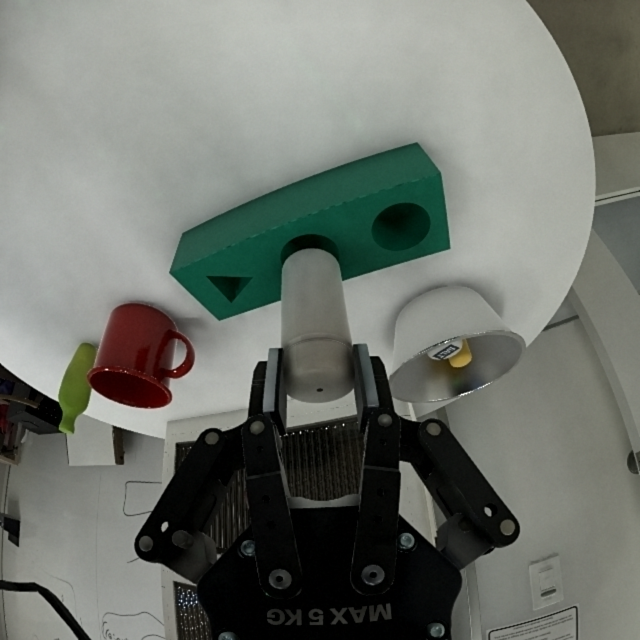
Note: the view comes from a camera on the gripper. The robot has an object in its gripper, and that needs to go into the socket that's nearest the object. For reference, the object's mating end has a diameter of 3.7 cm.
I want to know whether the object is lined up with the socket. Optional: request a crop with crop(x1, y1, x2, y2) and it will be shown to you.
crop(160, 190, 450, 480)
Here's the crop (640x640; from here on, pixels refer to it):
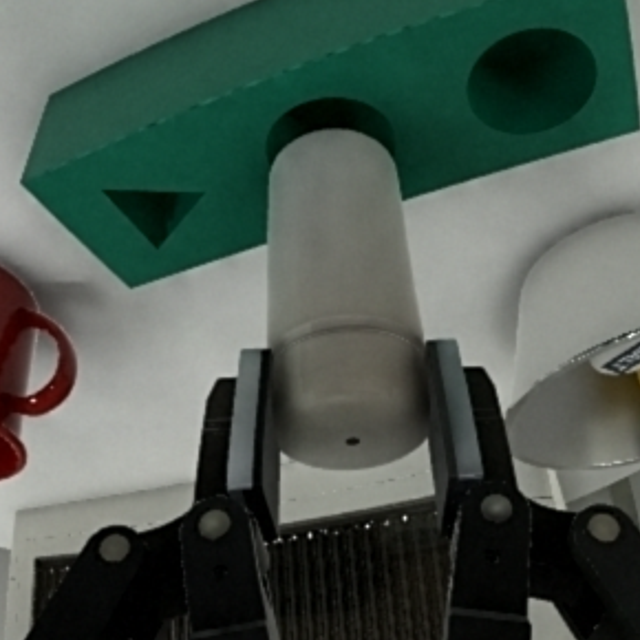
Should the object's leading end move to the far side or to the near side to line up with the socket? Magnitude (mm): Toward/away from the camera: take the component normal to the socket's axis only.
Near side, 2 mm
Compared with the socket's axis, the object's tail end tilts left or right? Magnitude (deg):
0°
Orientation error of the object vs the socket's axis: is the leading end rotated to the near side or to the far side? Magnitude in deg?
Far side, 4°
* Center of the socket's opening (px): (330, 148)
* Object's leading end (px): (332, 175)
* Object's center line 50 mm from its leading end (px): (342, 309)
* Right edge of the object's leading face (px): (394, 170)
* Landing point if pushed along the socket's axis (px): (331, 152)
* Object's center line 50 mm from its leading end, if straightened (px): (344, 317)
